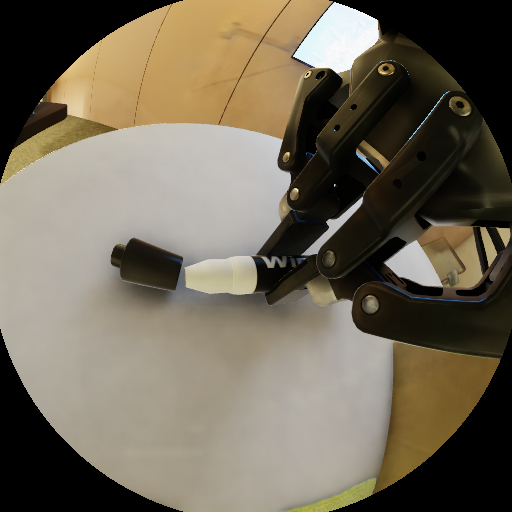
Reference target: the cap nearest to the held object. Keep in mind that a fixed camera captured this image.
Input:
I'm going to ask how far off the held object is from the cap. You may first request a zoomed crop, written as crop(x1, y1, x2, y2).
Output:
crop(140, 220, 280, 360)
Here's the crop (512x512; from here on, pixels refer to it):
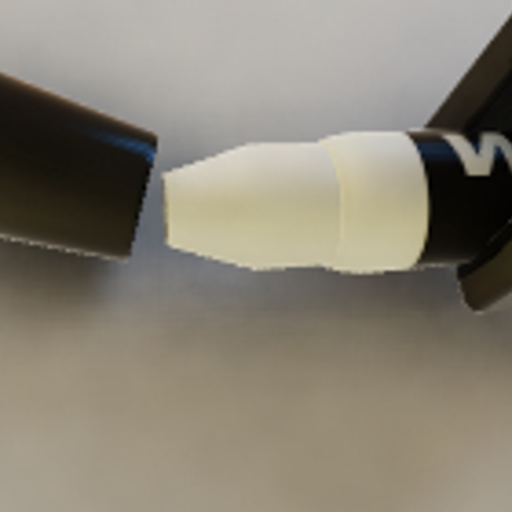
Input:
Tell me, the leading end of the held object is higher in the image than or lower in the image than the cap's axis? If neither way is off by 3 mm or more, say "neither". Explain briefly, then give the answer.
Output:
Leading end at (164, 209), cap at (140, 197)
Gap along the axis ≈ 3.1 mm
Pushed straight in, it lands at (138, 202)
Its miss has a component of 5.5 px toward the bottom of the picture
Scale that way ≈ 8.76 px/mm
Offset = 5.5 / 8.76 = 0.6 mm
Final answer: neither
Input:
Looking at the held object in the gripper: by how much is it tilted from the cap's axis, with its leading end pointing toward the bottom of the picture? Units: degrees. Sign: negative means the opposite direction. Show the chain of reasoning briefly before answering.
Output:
Leading end at (164, 209)
30 mm back along its center line: (408, 200)
If it were straight, that would be at (407, 269)
The difference has a component of 67.8 px toward the top of the picture
At about 8.01 px/mm, that's 67.8 / 8.01 = 8.5 mm
Its tail end leans asin(8.5 / 30) = 16° that way, so its leading end points toward the bottom of the picture
Final answer: 16
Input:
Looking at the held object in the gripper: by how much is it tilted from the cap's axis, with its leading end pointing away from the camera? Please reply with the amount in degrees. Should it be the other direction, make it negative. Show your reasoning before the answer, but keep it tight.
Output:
If it were straight, the held object would be seen about 91° from end-on
It's seen about 93° from end-on
Its tail end leans 93 - 91 = 2° further from the camera, so its leading end points nearer to the camera
Final answer: -2
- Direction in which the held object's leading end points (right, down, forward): [-0.90, 0.00, -0.43]
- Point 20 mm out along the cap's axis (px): (301, 239)
